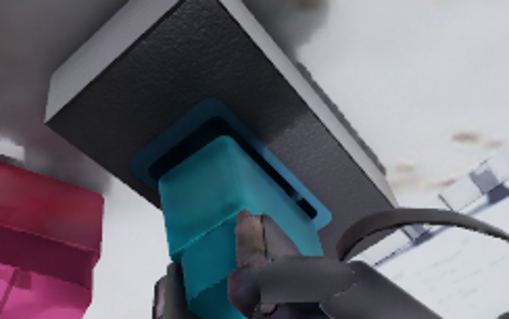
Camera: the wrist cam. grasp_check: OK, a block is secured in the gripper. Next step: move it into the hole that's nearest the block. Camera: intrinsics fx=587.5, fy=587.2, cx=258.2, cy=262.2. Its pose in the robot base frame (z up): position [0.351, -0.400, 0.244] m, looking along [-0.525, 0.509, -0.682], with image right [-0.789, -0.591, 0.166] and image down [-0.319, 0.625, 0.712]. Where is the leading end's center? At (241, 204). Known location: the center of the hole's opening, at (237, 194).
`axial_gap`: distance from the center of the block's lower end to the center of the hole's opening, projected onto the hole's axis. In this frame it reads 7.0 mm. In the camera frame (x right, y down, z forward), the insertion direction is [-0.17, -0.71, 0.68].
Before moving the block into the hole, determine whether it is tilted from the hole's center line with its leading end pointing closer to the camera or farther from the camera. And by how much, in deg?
closer, 4.4°
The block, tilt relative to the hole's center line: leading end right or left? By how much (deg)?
left, 0.6°
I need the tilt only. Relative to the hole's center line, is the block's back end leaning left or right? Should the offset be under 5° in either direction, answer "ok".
ok
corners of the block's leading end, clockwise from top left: (153, 181), (225, 131), (316, 223), (253, 261)
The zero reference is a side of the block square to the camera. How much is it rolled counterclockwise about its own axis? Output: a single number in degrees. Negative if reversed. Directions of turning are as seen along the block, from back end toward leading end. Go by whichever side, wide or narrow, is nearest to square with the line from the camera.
26.0
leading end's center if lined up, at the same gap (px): (240, 205)
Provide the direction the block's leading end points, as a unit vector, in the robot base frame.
[0.06, -0.05, -1.00]
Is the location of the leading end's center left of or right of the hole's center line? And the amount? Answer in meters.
right, 0.0005 m
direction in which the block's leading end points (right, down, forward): [-0.19, -0.76, 0.62]
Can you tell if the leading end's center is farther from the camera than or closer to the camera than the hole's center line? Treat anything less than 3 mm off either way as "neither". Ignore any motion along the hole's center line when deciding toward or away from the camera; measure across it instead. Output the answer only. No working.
neither
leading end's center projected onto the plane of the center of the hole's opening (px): (238, 192)
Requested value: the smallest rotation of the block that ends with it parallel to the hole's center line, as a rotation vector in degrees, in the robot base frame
[3, 4, 0]
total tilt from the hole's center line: 4.4°
